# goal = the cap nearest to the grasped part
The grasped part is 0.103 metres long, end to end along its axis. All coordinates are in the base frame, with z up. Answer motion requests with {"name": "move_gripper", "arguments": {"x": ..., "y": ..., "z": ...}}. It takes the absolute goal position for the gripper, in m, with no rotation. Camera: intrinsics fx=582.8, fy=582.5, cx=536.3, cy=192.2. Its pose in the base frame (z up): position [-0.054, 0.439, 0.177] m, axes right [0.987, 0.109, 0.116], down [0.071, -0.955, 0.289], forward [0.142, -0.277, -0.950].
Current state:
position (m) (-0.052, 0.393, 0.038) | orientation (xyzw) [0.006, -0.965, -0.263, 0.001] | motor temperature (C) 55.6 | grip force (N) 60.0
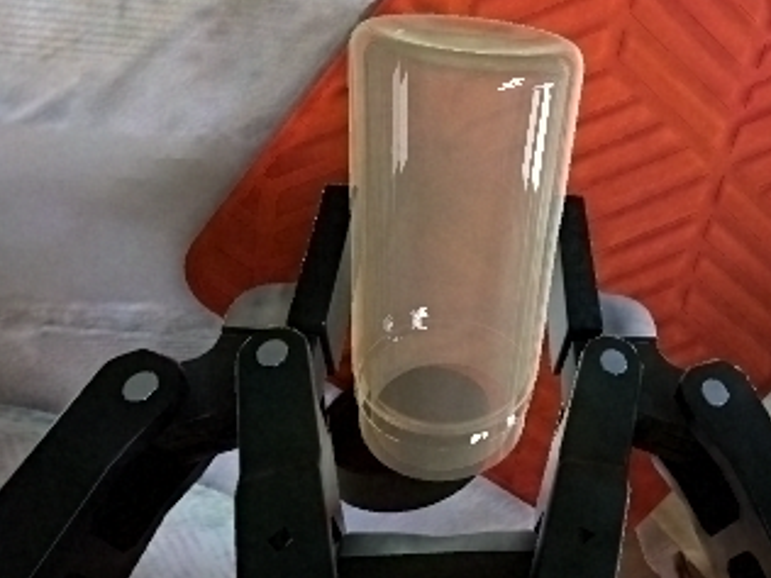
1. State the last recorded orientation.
[0.006, -0.965, -0.263, 0.001]

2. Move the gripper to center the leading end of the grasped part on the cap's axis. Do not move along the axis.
{"name": "move_gripper", "arguments": {"x": -0.064, "y": 0.392, "z": 0.028}}
